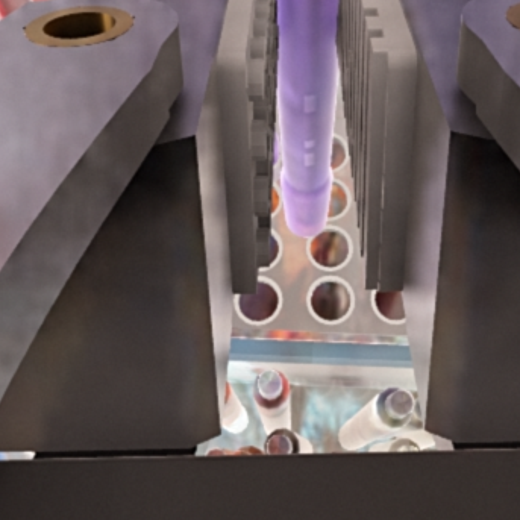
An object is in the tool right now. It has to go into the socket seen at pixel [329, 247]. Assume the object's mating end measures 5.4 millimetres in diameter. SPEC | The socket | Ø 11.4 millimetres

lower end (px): (306, 235)
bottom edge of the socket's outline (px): (329, 267)
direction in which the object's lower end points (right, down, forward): [-0.01, 0.46, 0.89]
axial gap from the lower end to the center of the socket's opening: 23 mm
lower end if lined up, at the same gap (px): (332, 225)
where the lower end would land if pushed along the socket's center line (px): (306, 257)
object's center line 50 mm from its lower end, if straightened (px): (307, 168)

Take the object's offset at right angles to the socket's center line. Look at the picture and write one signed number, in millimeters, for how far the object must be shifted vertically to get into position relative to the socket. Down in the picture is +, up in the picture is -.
-3 mm

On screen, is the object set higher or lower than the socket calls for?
lower

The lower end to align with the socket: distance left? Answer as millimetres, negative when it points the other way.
-7

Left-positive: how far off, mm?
7 mm
